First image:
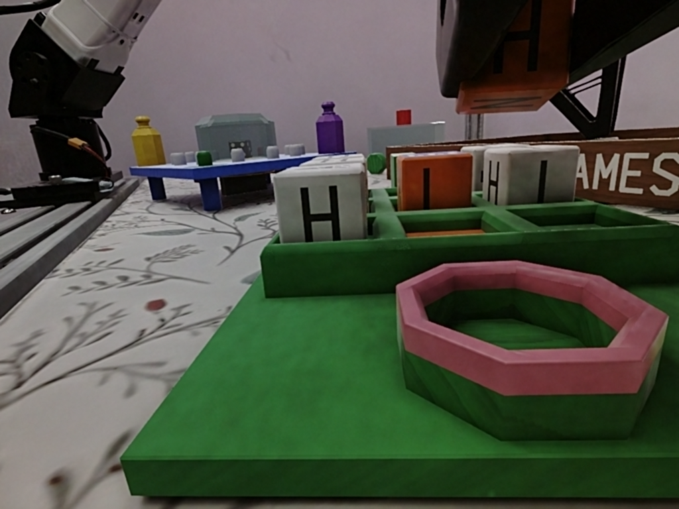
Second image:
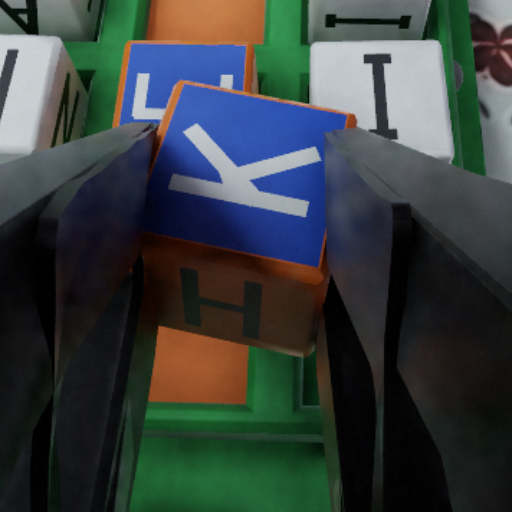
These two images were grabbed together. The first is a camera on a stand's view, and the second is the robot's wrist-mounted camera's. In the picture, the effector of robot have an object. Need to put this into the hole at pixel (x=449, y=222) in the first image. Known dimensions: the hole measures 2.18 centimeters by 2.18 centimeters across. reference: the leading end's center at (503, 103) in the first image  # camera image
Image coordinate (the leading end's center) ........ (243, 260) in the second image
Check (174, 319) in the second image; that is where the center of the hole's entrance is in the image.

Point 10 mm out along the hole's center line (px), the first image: (450, 181)
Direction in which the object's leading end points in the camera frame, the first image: [-0.01, 0.99, 0.13]
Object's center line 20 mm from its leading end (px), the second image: (245, 168)
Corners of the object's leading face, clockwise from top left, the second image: (184, 173), (340, 204), (311, 363), (134, 323)
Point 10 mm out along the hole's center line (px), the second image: (164, 302)
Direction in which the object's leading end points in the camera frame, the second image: [-0.05, 0.65, 0.76]
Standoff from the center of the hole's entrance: 26.4 mm
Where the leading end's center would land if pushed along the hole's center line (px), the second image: (254, 314)
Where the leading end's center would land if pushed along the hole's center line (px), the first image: (497, 218)

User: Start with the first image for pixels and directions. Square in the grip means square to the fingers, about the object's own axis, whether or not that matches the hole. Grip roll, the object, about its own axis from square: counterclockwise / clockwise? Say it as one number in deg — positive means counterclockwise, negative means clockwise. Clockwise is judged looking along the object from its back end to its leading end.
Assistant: -11.9

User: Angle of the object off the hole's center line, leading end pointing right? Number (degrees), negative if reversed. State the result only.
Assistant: -1.0

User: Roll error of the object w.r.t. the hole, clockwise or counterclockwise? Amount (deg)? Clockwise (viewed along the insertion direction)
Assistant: Clockwise, 10.0°

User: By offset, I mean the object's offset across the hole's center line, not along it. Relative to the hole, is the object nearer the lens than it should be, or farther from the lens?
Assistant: Farther

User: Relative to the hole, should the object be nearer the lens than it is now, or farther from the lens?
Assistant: Nearer

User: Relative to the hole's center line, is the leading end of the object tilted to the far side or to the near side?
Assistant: Near side

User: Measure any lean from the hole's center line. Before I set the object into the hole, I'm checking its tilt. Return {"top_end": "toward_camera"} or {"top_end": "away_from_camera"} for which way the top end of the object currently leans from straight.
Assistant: {"top_end": "away_from_camera"}

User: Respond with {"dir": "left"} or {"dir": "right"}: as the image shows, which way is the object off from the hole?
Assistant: {"dir": "right"}

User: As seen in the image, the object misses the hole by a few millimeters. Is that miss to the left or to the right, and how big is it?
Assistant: To the right, 10.9 mm

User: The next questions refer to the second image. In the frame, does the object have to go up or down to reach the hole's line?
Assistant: It has to go down in the frame.

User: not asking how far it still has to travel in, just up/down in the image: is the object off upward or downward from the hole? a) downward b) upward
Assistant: b
